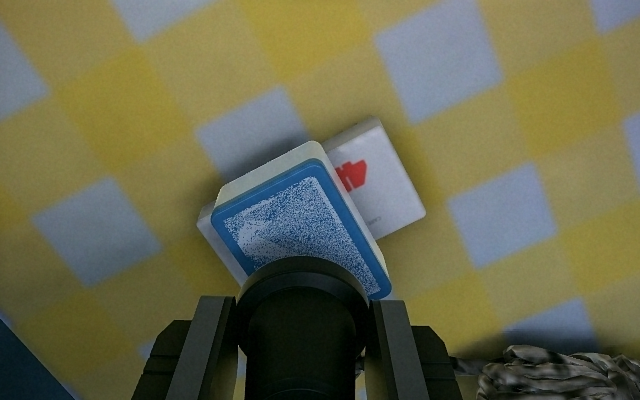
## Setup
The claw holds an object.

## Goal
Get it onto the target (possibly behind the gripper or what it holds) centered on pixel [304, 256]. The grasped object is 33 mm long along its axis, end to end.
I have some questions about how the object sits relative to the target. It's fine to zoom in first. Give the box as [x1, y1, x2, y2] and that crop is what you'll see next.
[100, 20, 480, 400]
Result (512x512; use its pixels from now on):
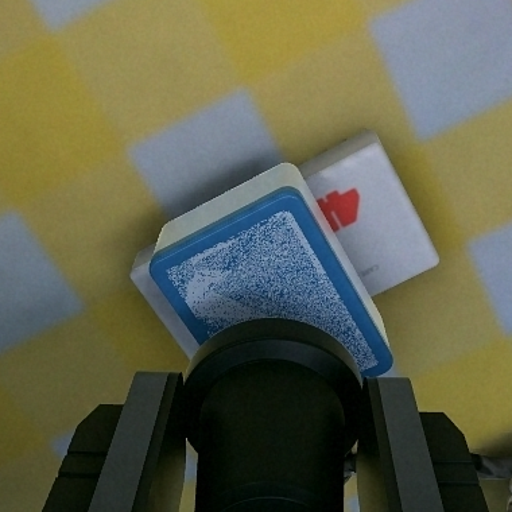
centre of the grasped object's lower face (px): (272, 390)
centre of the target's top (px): (275, 319)
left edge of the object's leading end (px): (183, 390)
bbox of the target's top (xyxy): [140, 185, 400, 433]
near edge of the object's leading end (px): (271, 313)
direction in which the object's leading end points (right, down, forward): [-0.01, -0.45, 0.89]
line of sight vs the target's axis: 30°
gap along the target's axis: 13.3 mm
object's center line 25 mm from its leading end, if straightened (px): (273, 494)
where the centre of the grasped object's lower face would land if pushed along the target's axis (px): (272, 348)
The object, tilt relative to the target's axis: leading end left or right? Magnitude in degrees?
right, 1°
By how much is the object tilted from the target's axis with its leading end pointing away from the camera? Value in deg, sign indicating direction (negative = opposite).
-2
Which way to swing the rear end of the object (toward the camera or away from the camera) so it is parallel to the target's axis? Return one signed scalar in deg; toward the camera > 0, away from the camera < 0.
2
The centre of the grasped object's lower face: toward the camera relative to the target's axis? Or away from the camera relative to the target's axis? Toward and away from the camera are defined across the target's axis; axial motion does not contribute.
away
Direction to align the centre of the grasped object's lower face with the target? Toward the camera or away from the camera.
toward
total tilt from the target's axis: 2°
